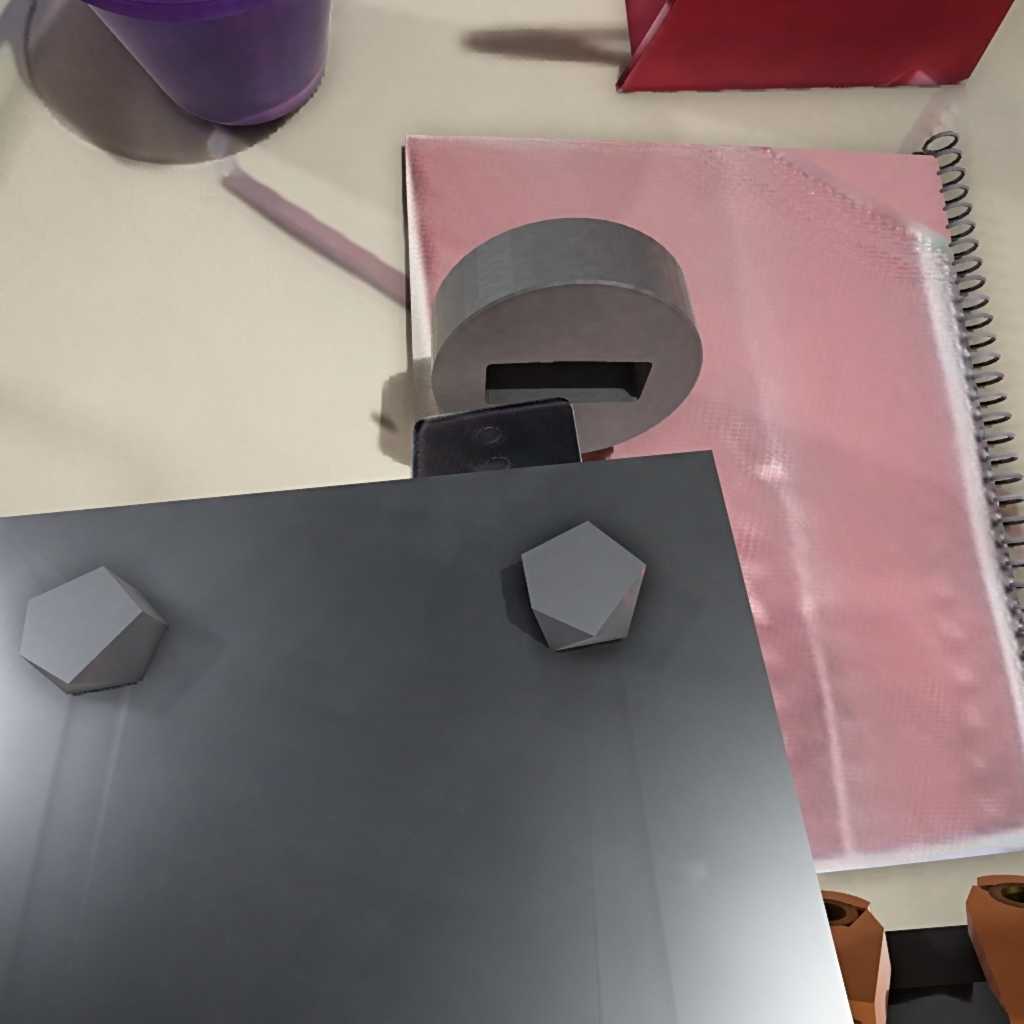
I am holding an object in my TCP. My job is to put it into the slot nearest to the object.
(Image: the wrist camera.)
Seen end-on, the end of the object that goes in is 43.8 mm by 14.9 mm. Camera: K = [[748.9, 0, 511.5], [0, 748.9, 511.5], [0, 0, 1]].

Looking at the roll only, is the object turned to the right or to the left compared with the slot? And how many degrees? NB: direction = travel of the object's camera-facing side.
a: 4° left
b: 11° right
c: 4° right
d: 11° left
d
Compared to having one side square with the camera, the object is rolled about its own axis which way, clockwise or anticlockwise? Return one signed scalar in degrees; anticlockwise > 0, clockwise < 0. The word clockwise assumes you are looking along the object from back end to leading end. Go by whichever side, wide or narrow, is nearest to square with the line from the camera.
+6
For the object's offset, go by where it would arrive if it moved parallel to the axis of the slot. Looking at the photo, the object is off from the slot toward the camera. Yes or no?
Yes
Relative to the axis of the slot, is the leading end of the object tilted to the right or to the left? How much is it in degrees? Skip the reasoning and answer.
1° left
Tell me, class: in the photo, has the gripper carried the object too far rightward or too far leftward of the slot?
It has carried it too far leftward.
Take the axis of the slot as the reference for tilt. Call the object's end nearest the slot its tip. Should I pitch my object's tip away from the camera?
No.
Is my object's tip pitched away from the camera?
Yes.
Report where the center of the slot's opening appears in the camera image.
(566, 383)
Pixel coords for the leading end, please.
(494, 422)
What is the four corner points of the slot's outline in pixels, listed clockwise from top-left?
(486, 362), (654, 360), (640, 401), (484, 404)
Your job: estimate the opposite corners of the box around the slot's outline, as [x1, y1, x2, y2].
[484, 360, 654, 404]
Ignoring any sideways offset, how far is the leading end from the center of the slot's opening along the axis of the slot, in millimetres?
16.9 mm
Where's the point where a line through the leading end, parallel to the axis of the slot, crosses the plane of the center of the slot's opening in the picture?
(491, 374)
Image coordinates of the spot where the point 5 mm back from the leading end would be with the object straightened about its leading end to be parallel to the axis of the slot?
(495, 437)
